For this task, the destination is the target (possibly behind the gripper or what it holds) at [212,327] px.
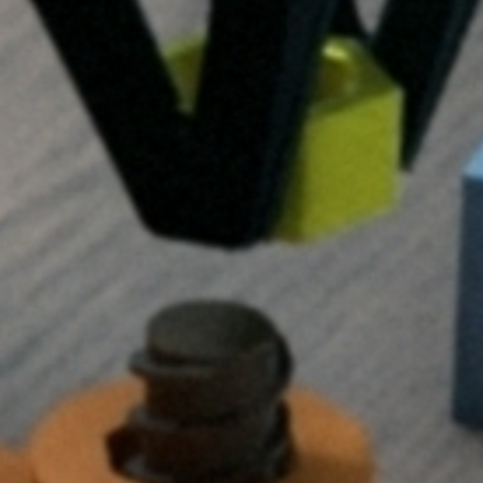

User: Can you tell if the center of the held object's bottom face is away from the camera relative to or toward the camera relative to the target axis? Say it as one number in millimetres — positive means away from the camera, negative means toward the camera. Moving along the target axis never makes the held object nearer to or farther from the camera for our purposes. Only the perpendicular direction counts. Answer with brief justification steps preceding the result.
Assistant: Leading end at (258, 195), target at (212, 327)
Gap along the axis ≈ 16.5 mm
Pushed straight on, it lands at (254, 316)
Its miss has a component of 12.2 px away from the camera
Scale that way ≈ 3.74 px/mm
Offset = 12.2 / 3.74 = 3.3 mm
=> 3.3

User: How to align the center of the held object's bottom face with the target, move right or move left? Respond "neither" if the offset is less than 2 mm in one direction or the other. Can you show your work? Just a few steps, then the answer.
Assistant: Leading end at (258, 195), target at (212, 327)
Gap along the axis ≈ 16.5 mm
Pushed straight on, it lands at (254, 316)
Its miss has a component of 41.9 px right
Scale that way ≈ 8.21 px/mm
Offset = 41.9 / 8.21 = 5.1 mm
=> Left

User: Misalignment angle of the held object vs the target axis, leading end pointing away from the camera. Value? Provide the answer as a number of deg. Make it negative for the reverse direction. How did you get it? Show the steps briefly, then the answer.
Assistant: If it were straight, the held object would be seen about 64° from end-on
It's seen about 68° from end-on
Its top leans 68 - 64 = 4° away from the camera, so its leading end points toward the camera
=> -4
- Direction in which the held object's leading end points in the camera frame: [-0.02, 0.93, 0.37]
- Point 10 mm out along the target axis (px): (214, 254)
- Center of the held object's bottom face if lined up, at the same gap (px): (216, 206)
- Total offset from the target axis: 6.1 mm
